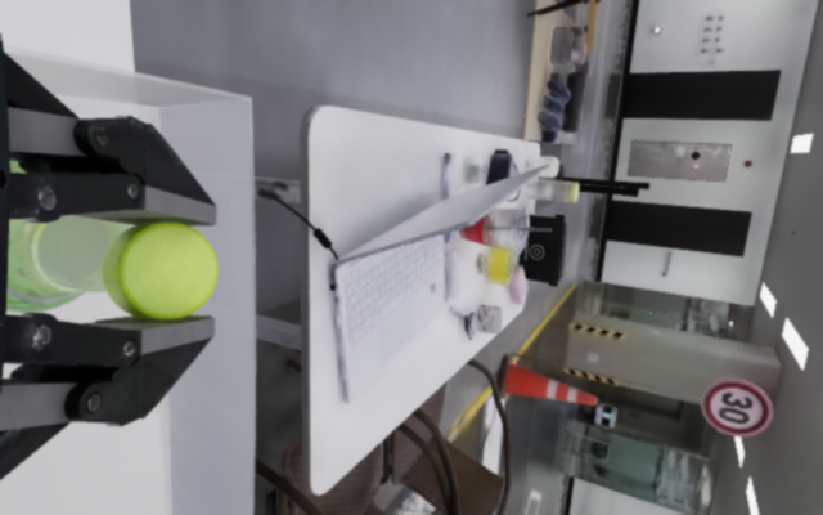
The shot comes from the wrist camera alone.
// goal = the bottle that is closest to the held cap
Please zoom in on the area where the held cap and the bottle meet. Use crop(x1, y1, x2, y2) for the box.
crop(20, 140, 280, 400)
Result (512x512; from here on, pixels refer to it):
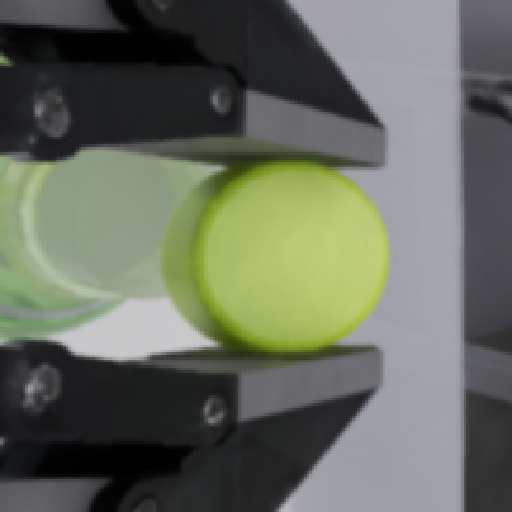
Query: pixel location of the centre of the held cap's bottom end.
(266, 256)
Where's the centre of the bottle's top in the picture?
(160, 221)
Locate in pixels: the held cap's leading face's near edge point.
(162, 236)
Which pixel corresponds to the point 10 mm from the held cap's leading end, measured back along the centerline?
(294, 256)
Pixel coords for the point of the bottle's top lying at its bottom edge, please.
(135, 299)
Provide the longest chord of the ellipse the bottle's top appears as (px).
165 px
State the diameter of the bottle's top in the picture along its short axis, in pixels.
151 px
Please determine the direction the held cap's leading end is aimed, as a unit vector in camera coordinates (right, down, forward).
[-0.76, 0.02, 0.65]
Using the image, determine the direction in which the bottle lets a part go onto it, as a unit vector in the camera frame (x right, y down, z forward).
[-0.89, -0.14, 0.44]
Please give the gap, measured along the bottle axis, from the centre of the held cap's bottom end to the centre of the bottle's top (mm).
19 mm
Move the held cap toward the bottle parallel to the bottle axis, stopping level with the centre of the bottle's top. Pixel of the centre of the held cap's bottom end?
(192, 239)
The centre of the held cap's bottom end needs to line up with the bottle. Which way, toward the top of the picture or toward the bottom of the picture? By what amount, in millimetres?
Up, 2 mm
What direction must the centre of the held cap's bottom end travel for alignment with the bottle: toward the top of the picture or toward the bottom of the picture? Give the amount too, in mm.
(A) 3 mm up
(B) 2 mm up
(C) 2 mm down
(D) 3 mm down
B
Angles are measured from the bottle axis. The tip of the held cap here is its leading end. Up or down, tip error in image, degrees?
Down 6°
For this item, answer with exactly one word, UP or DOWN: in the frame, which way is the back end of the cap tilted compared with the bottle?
UP
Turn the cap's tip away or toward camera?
toward
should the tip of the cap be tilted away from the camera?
no
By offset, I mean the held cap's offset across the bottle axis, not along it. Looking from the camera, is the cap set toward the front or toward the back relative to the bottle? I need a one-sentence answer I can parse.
It is set toward the back.
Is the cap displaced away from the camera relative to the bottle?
Yes
